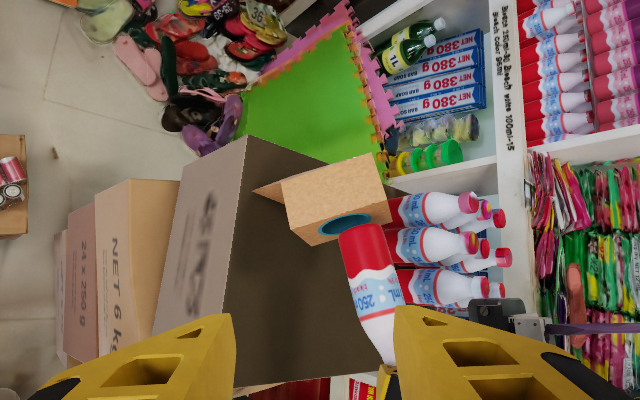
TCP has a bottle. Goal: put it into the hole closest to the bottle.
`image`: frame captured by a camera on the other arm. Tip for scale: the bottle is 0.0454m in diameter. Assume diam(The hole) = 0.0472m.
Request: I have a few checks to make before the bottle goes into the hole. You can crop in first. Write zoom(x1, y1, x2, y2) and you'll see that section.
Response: zoom(280, 190, 470, 380)
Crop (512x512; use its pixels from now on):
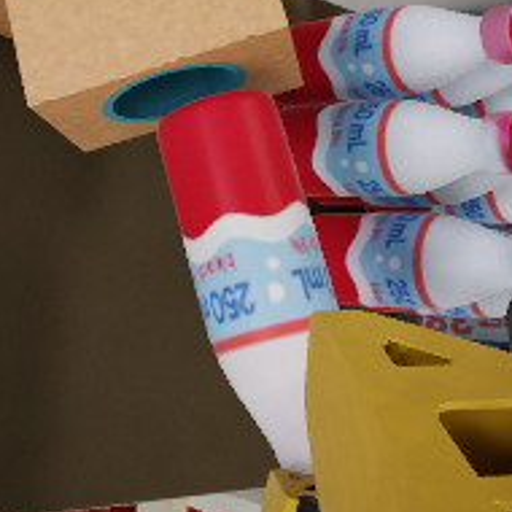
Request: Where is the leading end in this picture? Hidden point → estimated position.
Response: (213, 109)
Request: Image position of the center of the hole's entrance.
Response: (174, 94)
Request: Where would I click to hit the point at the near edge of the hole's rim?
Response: (167, 73)
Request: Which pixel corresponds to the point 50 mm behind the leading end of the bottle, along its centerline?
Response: (250, 241)
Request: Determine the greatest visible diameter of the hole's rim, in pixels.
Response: 128 px
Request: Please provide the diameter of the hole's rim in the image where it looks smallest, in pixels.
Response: 41 px
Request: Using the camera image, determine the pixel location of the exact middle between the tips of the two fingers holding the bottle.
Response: (301, 475)
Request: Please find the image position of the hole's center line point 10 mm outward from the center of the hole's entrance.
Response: (181, 119)
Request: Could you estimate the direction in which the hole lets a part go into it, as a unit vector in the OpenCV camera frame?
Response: [-0.22, -0.89, 0.40]
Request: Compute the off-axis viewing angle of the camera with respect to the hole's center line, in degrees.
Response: 71°
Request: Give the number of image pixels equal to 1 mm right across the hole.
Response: 2.7
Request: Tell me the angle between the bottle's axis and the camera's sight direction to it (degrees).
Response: 74°
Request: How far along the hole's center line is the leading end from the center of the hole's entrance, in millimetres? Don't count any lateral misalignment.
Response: 8 mm
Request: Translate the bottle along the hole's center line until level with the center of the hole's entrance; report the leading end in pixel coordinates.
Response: (207, 90)
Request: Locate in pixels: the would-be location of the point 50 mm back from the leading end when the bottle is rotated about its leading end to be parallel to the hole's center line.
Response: (251, 240)
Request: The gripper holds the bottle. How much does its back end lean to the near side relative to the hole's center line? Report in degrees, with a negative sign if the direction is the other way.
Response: -1
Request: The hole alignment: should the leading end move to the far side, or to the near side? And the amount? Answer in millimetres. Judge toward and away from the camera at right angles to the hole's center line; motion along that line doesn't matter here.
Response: Hard to tell from this view: probably between 15 mm to the near side and 2 mm to the near side. A closer look or another angle would help.
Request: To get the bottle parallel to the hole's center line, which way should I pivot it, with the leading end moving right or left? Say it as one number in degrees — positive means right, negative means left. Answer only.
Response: 0
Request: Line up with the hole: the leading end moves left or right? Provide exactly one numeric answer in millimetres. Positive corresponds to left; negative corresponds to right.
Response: 12
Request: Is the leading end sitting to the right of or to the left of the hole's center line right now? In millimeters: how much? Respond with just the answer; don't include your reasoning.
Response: right, 12 mm
